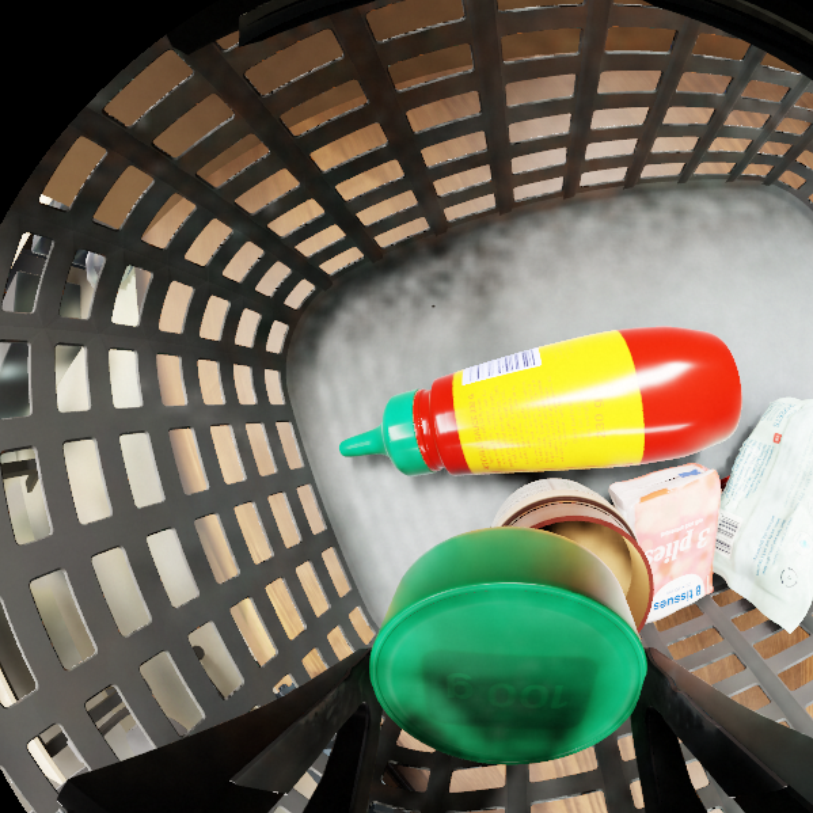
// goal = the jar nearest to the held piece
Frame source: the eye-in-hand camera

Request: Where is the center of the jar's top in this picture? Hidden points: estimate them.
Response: x=571, y=600

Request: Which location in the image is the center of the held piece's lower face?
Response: x=509, y=633

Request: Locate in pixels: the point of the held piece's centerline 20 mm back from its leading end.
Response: x=507, y=685

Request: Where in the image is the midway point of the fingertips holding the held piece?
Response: x=507, y=671

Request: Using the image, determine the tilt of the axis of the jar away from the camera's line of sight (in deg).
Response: 25 degrees

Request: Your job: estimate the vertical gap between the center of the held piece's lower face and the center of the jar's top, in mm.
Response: 23.8 mm

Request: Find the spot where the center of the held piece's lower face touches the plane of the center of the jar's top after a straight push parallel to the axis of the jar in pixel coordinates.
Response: x=510, y=599

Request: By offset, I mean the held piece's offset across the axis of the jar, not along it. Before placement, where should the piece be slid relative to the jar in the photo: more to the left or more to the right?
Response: It should be slid more to the right.

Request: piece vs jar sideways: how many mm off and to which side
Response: 20.3 mm, left

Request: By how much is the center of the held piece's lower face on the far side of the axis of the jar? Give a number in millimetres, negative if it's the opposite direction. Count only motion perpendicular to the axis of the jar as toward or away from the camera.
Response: -3.2

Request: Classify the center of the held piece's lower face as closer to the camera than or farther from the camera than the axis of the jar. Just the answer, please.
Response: closer

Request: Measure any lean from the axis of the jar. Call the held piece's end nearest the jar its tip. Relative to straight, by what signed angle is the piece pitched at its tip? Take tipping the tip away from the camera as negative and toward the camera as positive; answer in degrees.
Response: +12°
